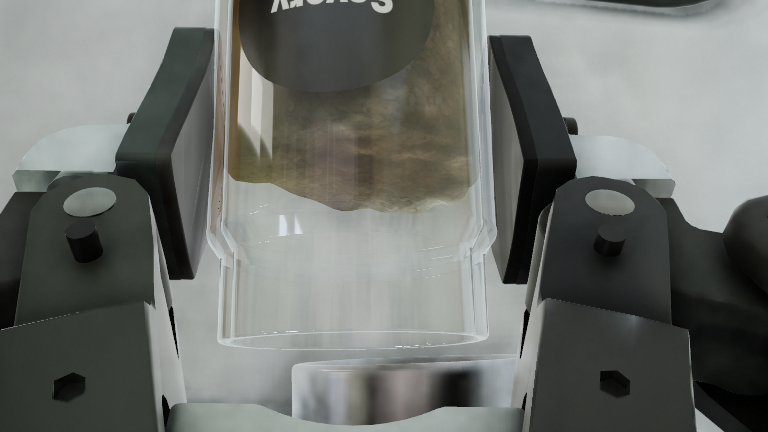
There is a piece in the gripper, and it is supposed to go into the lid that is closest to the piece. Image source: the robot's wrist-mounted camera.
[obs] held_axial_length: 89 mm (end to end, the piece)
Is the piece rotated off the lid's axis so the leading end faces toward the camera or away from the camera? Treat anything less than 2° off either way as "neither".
Toward
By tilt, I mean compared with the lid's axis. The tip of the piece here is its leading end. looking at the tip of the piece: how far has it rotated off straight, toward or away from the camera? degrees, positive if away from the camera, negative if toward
-4°
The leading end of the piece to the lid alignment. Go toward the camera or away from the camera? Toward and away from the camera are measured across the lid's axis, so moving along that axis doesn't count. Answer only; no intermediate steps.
Away
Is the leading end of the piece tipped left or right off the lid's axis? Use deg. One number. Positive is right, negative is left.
-1
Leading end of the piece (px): [354, 342]
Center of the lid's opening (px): [415, 359]
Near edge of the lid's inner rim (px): [420, 363]
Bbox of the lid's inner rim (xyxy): [306, 354, 526, 365]
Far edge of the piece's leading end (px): [359, 349]
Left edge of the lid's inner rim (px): [306, 363]
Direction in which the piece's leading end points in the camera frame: [0.02, 0.97, -0.24]
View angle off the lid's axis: 88°
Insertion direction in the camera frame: [0.04, 0.98, -0.17]
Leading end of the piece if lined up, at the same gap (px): [414, 339]
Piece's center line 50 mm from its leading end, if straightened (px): [345, 20]
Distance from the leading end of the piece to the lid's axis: 28 mm
